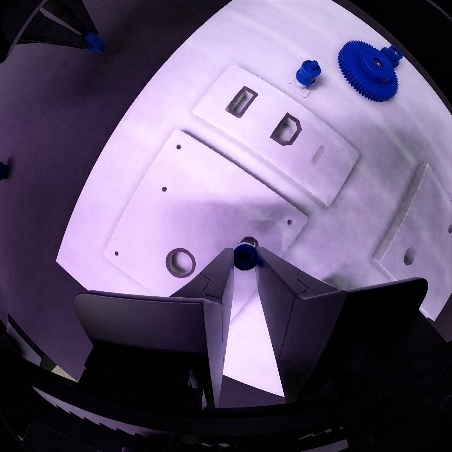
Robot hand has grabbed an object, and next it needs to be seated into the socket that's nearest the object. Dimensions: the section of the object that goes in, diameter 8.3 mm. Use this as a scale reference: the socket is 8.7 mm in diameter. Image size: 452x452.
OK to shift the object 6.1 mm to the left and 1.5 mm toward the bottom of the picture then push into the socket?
Not yet. That move goes the wrong way. Swing the object's rear end 6 degrees toward the bottom of the picture, pivoting on its leading end. Move the object 6.1 mm to the right and 1.5 mm toward the bottom of the picture. Then push it straight in.

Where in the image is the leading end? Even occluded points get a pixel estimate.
(241, 249)

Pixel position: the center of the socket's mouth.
(249, 245)

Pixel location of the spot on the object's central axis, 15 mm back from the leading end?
(243, 253)

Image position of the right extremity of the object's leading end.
(248, 249)

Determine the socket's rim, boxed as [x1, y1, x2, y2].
[242, 239, 255, 252]

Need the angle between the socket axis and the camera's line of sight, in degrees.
14

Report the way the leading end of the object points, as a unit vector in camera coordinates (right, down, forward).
[0.00, -0.03, 1.00]

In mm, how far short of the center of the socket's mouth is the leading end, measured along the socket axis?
Unclear when looking along the axis: about 8 to 23 mm. A look from the side would help.

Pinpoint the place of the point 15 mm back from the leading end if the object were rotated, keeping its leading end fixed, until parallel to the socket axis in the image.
(242, 256)

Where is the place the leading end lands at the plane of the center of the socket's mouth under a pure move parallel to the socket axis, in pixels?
(240, 243)
